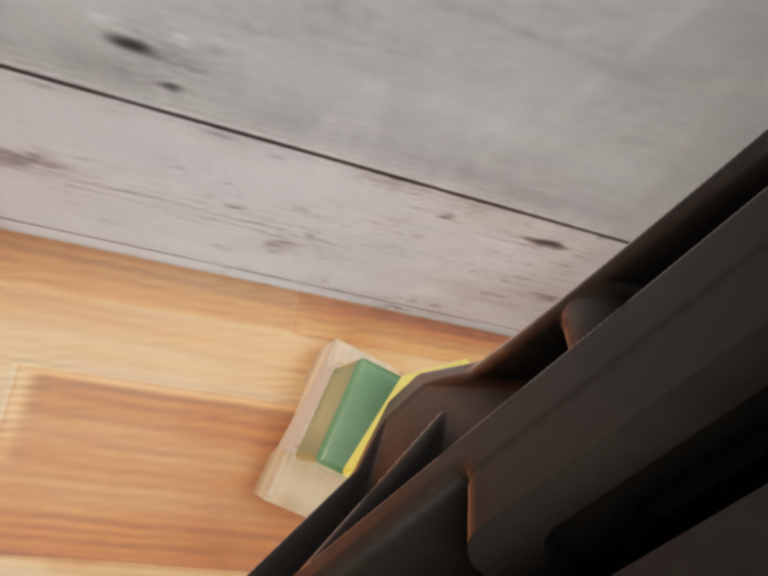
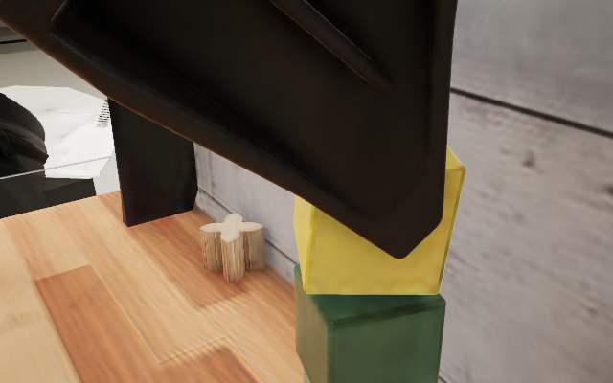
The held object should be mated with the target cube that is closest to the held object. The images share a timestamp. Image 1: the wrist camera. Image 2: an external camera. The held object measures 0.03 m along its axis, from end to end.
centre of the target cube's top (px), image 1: (386, 429)
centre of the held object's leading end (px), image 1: (415, 455)
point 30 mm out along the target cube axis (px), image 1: (433, 429)
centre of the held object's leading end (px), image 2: (361, 257)
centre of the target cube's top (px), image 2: (366, 280)
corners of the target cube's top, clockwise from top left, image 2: (292, 262), (397, 243), (449, 300), (328, 325)
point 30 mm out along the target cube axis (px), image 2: (369, 166)
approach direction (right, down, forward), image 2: [0.02, 0.91, 0.41]
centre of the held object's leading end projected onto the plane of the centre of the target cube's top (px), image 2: (360, 296)
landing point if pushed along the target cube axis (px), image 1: (400, 453)
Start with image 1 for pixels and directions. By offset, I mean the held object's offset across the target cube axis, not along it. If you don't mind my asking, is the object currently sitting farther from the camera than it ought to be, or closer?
farther
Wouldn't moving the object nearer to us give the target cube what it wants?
Yes
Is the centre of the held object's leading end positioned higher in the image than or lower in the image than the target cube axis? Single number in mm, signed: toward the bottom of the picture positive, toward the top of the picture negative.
6.0
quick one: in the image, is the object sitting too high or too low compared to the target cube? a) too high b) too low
b
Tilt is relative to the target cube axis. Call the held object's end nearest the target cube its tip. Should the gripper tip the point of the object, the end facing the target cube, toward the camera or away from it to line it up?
Away from it
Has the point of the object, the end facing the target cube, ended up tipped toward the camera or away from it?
Toward the camera
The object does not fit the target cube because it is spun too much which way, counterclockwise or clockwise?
clockwise
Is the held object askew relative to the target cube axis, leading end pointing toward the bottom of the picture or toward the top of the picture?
down
